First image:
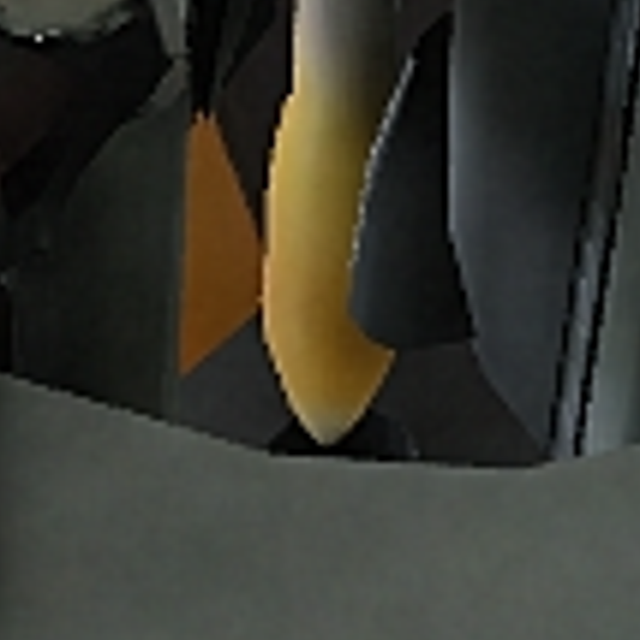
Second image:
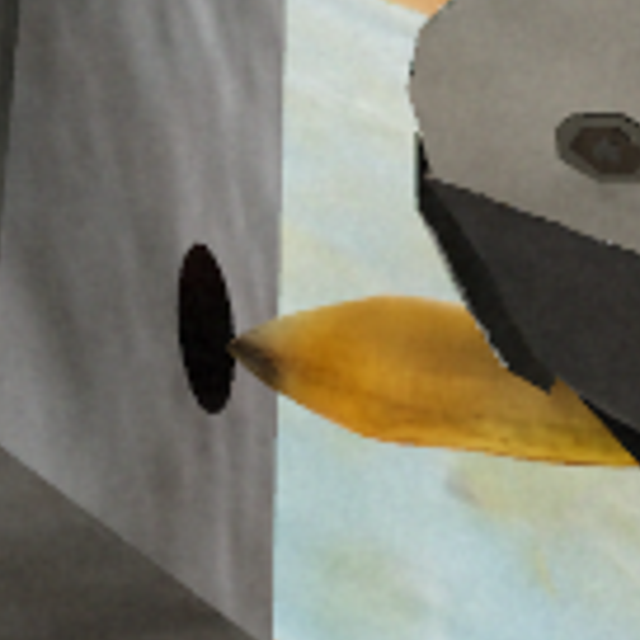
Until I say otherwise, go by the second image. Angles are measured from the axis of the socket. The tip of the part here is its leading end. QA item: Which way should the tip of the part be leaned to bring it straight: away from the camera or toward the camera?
The tip should be leaned 7° toward the camera.

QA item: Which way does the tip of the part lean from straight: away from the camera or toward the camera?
The tip leans 7° away from the camera.

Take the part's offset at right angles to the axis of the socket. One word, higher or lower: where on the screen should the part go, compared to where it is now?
higher

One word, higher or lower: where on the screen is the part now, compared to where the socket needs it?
lower

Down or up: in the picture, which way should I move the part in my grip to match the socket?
up

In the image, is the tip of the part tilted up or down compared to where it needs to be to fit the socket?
up

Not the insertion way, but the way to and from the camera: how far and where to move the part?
1.2 mm closer to the camera
